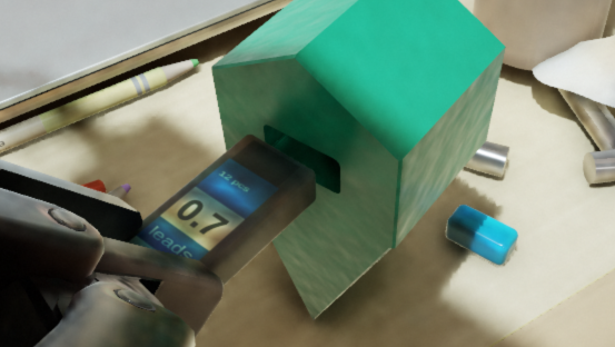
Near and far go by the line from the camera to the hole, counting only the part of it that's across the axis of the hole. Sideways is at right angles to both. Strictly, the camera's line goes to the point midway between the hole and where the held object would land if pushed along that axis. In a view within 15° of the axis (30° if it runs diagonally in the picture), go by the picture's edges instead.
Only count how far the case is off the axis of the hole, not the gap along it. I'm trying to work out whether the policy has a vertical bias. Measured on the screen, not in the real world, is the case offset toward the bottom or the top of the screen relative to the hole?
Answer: Top
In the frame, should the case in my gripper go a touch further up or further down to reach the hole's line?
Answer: down
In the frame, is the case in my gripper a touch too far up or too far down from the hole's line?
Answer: up
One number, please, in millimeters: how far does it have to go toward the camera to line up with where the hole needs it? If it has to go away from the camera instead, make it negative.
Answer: +2 mm
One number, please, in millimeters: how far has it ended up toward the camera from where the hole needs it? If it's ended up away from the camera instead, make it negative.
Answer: -2 mm
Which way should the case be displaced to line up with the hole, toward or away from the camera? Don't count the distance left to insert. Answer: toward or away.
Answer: toward
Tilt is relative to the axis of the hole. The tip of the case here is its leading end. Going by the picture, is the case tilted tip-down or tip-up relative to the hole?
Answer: tip-down
